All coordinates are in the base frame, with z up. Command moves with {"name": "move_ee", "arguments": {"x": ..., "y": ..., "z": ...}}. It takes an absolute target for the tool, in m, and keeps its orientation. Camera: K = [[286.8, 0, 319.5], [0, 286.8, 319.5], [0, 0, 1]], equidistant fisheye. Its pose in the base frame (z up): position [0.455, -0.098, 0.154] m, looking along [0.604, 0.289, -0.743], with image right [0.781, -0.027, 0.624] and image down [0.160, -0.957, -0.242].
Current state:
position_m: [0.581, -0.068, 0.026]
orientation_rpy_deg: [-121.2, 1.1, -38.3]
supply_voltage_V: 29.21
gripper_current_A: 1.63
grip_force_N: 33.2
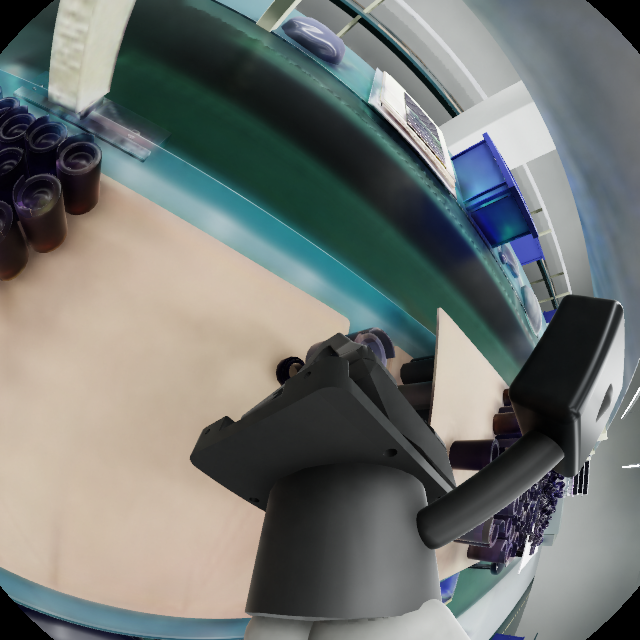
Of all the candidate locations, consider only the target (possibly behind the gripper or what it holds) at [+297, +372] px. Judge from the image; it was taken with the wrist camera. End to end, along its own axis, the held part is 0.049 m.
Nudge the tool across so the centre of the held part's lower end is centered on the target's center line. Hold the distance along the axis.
{"name": "move_ee", "arguments": {"x": 0.579, "y": -0.071, "z": 0.026}}
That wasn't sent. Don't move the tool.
{"name": "move_ee", "arguments": {"x": 0.581, "y": -0.068, "z": 0.026}}
